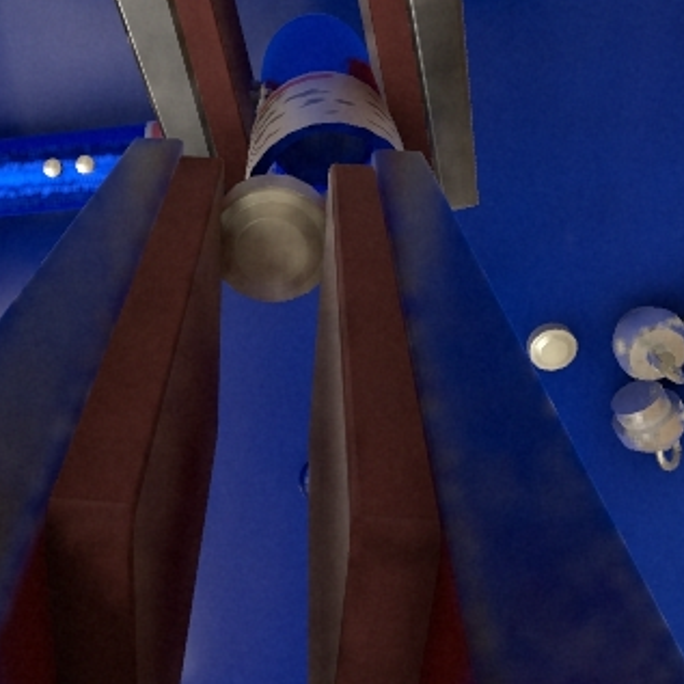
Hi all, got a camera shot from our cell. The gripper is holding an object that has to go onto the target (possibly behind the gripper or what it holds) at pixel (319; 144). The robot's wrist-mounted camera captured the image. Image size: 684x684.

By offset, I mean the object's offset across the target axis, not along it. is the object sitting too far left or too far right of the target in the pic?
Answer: too far left
